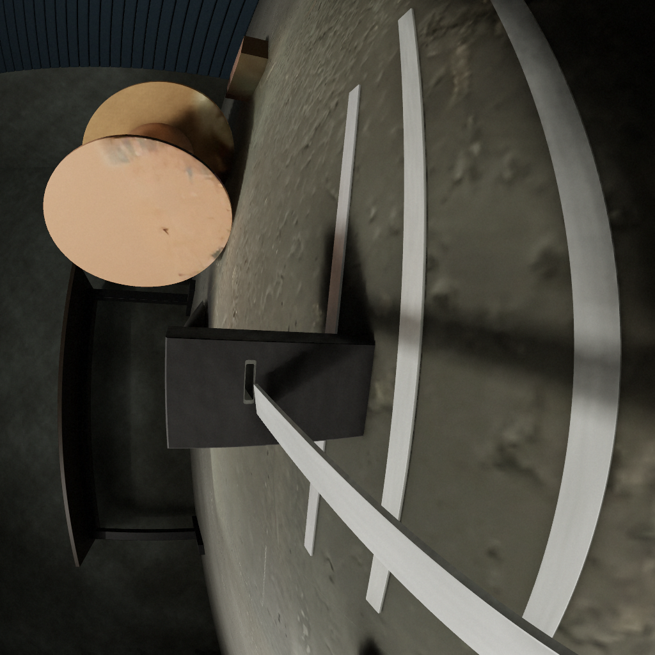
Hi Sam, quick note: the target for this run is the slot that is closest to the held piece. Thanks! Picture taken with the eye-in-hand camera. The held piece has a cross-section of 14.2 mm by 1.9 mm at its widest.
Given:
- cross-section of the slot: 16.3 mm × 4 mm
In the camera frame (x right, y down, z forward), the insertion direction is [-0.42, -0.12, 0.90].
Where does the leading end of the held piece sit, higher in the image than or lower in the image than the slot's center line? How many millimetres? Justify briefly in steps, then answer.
Leading end at (257, 399), slot at (249, 382)
Gap along the axis ≈ 2.2 mm
Pushed straight in, it lands at (256, 397)
Its miss has a component of 16.0 px toward the bottom of the picture
Scale that way ≈ 2.17 px/mm
Offset = 16.0 / 2.17 = 7.4 mm
=> 7.4 mm lower

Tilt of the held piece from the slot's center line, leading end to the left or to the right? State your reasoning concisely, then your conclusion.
Leading end at (257, 399)
50 mm back along its center line: (301, 451)
If it were straight, that would be at (296, 451)
The difference has a component of 4.8 px to the right
At about 3.16 px/mm, that's 4.8 / 3.16 = 1.5 mm
Its tail end leans asin(1.5 / 50) = 2° that way, so its leading end points to the left
=> Left

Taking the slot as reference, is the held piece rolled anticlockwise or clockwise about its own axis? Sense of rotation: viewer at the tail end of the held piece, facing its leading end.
Anticlockwise

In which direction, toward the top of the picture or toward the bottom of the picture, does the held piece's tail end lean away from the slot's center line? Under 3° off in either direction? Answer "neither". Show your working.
Leading end at (257, 399)
50 mm back along its center line: (301, 451)
If it were straight, that would be at (296, 451)
The difference has a component of 0.6 px toward the bottom of the picture
At about 2.84 px/mm, that's 0.6 / 2.84 = 0.2 mm
Its tail end leans asin(0.2 / 50) = 0° that way
=> neither
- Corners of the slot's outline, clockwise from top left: (246, 363), (255, 364), (253, 400), (244, 400)
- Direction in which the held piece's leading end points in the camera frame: [-0.45, -0.13, 0.88]
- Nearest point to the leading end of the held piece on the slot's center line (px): (250, 383)
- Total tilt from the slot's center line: 2°
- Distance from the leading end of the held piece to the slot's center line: 7.8 mm
